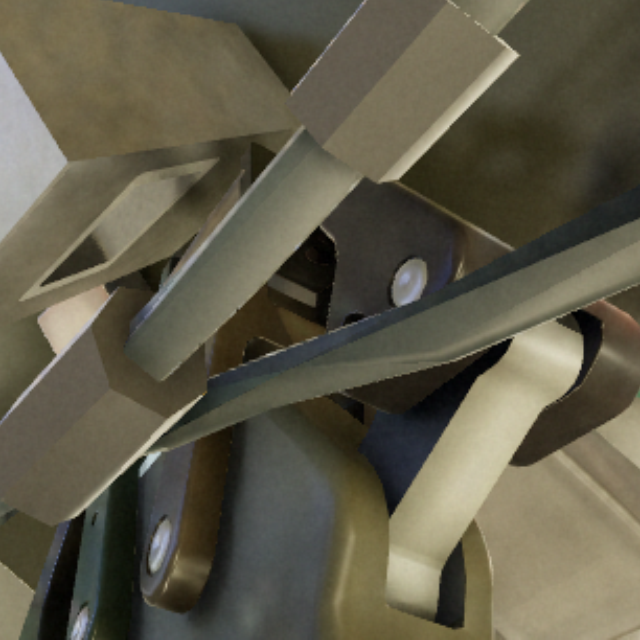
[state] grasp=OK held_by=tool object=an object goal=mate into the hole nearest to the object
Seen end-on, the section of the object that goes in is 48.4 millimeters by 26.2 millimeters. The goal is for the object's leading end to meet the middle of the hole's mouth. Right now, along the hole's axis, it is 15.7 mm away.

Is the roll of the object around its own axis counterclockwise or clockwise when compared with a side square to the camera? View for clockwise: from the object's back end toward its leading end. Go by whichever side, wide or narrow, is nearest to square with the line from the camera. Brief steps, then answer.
Across its leading end, its midline runs from [181, 269] to [263, 157]
Square to the camera, that would run from [163, 276] to [273, 159]
So it's rolled about 31° counterclockwise
=> Counterclockwise

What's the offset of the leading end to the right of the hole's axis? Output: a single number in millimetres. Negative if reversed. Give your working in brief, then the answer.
Leading end at [219, 216], hole at [120, 229]
Gap along the axis ≈ 15.7 mm
Pushed straight in, it lands at [191, 174]
Its miss has a component of 88.4 px right
Scale that way ≈ 3.31 px/mm
Offset = 88.4 / 3.31 = 26.7 mm
=> 26.7

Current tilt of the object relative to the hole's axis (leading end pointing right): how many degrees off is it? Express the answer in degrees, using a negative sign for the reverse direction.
-11

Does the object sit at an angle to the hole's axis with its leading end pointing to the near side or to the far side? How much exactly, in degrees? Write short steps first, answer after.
If it were straight, the object would be seen about 80° from end-on
It's seen about 78° from end-on
Its back end leans 80 - 78 = 2° to the near side, so its leading end points to the far side
=> Far side, 2°

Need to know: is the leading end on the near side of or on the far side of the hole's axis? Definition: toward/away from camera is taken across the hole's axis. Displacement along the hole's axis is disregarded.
Near side

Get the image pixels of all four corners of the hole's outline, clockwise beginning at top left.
[135, 186], [203, 170], [109, 261], [36, 288]

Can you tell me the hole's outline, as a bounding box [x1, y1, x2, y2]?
[36, 170, 203, 288]

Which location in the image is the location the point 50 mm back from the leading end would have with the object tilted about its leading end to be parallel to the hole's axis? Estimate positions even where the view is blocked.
[321, 364]
